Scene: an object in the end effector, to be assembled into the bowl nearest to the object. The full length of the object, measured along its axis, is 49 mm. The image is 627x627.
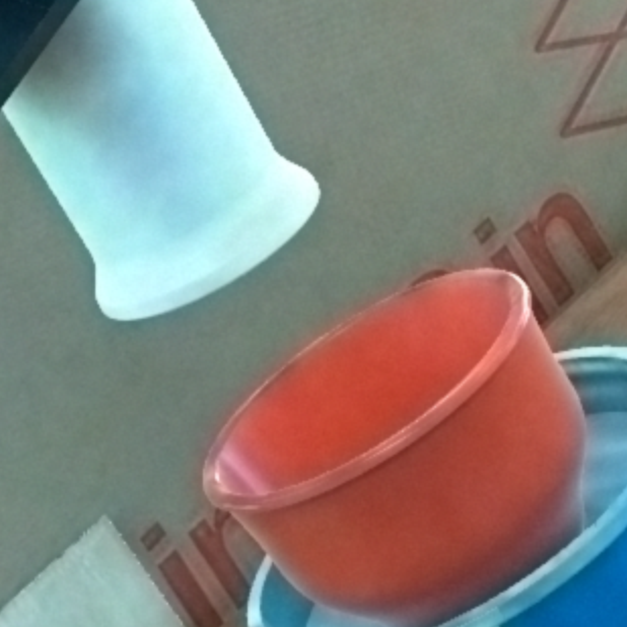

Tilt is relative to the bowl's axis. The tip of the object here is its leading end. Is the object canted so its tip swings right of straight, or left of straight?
Left

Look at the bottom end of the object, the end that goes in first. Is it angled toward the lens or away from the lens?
away

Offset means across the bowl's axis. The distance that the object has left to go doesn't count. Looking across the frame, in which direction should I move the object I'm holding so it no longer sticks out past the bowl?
To the right.

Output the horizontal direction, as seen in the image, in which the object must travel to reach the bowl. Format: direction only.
right

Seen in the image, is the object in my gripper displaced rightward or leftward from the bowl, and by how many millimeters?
Leftward, 5.5 mm

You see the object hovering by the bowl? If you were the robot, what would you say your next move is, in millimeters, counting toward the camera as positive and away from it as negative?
-5.8 mm
